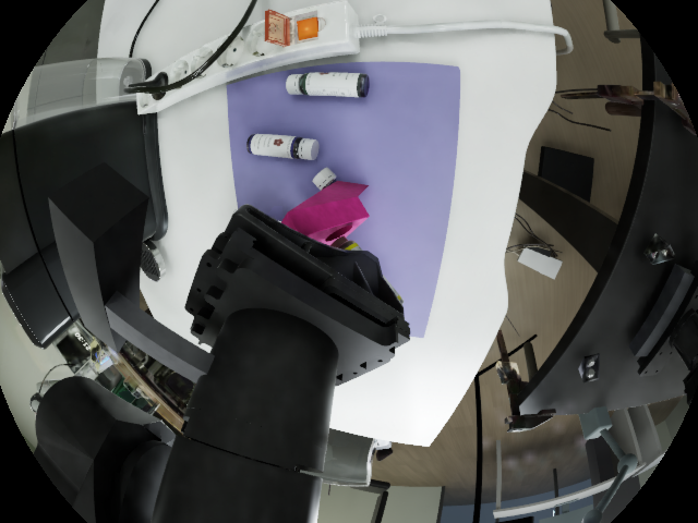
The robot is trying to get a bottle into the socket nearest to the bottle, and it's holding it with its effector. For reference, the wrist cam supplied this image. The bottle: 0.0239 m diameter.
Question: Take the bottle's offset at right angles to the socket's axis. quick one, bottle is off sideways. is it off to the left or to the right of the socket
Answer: to the left
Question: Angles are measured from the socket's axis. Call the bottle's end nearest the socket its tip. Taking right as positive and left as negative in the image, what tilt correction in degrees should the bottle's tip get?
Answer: 9.9°
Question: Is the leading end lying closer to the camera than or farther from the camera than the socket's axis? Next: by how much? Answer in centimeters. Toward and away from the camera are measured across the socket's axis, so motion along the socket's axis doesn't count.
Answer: Unclear from this view: probably between 1.2 cm closer and 0.5 cm farther. I'd look again from closer, or from another side.
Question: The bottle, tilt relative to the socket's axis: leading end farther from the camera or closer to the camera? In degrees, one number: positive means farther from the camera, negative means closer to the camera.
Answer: 2.6
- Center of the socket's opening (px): (339, 233)
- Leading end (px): (336, 242)
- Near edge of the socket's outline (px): (337, 230)
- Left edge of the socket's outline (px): (325, 241)
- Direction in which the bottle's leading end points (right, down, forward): [-0.62, -0.77, 0.16]
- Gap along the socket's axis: 0.7 cm
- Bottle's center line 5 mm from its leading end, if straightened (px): (339, 247)
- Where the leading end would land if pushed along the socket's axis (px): (332, 235)
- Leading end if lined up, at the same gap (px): (343, 240)
